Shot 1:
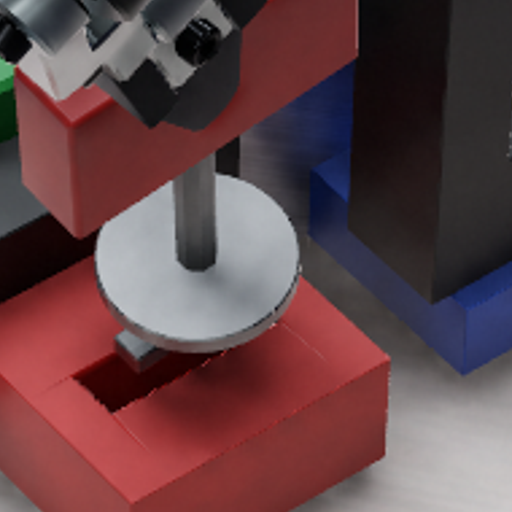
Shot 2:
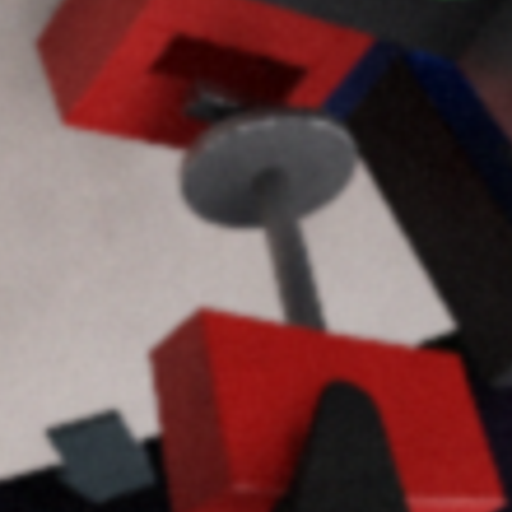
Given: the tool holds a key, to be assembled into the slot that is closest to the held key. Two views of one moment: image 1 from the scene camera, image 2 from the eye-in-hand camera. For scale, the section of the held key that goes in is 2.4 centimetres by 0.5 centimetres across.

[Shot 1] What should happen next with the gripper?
Swing the key's tail end 10.0° away from the viewer, pivoting on its leading end. Shift the key 2.9 mm to the left. Then guide it straight in.
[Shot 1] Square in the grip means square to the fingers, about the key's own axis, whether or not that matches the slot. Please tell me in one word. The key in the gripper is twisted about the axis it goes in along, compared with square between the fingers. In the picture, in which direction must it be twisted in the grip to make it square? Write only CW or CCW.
CCW
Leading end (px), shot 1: (199, 320)
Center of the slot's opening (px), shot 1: (177, 348)
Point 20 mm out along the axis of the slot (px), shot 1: (178, 239)
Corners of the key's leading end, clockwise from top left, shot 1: (116, 357), (260, 261), (282, 284), (138, 380)
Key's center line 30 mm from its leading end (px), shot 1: (194, 186)
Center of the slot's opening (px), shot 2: (233, 71)
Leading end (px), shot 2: (251, 101)
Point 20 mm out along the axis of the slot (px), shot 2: (281, 166)
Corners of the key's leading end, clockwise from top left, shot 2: (196, 70), (318, 112), (301, 129), (179, 89)
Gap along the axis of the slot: 4.7 mm
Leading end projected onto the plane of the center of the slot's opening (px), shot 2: (240, 80)
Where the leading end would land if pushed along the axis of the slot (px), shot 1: (199, 346)
